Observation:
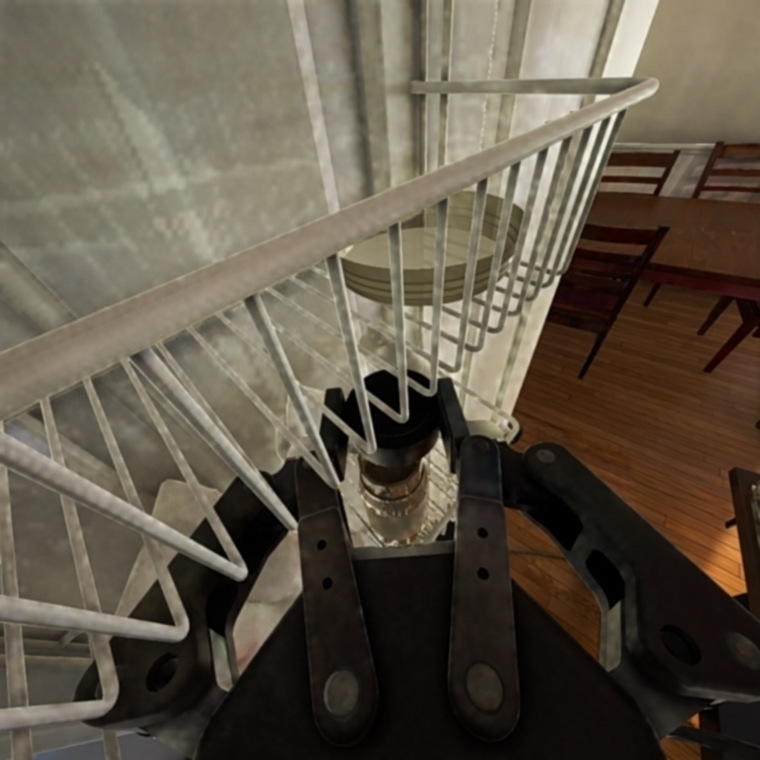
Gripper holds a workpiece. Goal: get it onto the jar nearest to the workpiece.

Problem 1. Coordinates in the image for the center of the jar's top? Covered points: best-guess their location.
[389, 456]

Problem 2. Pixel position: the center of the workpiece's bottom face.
[394, 425]

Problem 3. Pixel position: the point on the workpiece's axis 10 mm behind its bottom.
[393, 414]

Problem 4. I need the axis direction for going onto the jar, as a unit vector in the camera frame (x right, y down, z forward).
[0.11, 0.69, 0.71]

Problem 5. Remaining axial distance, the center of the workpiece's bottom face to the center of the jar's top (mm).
39 mm

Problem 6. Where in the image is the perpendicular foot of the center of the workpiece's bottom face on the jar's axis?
[383, 417]

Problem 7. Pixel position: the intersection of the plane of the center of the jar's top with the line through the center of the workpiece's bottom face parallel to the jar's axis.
[399, 463]

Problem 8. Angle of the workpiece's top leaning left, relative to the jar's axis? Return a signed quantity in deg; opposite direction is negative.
1

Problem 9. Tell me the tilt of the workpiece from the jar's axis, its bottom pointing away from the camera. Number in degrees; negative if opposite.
4

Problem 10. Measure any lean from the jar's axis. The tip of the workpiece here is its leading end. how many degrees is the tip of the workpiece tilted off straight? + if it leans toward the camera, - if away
-4°

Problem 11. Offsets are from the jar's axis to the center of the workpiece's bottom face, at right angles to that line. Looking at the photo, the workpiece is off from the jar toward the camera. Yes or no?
Yes
